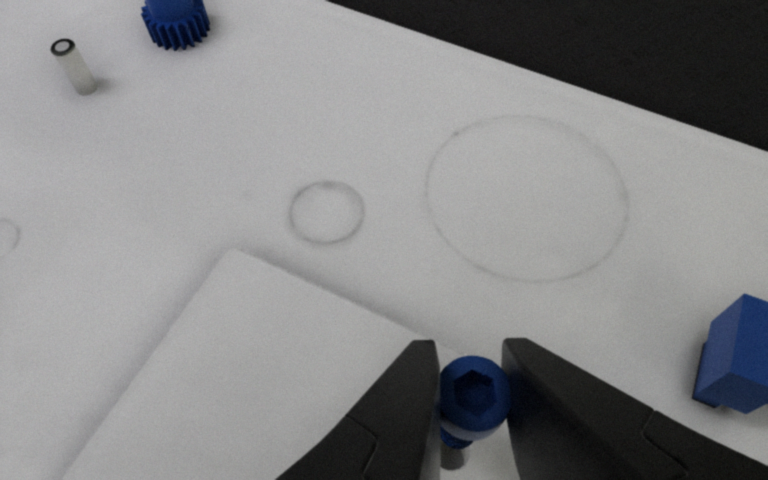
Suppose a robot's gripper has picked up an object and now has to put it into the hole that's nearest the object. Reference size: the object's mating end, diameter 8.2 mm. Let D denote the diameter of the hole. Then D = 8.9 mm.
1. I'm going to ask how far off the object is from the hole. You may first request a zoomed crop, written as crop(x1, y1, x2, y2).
crop(400, 350, 530, 480)
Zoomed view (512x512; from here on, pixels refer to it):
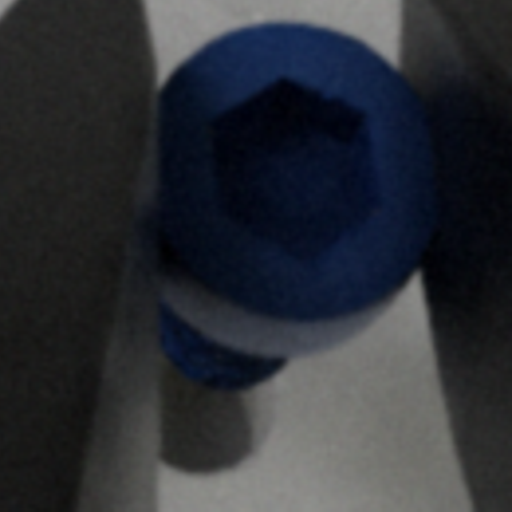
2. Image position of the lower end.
(224, 308)
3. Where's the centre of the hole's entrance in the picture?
(198, 390)
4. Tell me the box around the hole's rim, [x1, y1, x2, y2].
[121, 311, 276, 471]
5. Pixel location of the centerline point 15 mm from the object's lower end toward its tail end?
(258, 238)
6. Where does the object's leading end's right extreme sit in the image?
(303, 308)
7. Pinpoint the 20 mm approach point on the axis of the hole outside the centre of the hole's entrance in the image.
(230, 309)
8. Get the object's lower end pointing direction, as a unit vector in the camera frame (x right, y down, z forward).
[0.00, 0.48, 0.87]
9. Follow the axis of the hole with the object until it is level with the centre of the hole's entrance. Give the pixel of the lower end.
(197, 377)
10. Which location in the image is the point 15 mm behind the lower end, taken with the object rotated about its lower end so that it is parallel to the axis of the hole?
(253, 233)
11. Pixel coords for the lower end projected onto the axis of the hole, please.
(225, 322)
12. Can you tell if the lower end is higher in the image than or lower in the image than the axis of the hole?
higher
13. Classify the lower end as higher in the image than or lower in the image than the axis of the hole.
higher
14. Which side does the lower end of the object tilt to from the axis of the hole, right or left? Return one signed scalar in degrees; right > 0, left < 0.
-1
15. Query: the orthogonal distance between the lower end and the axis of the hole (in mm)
0.7 mm
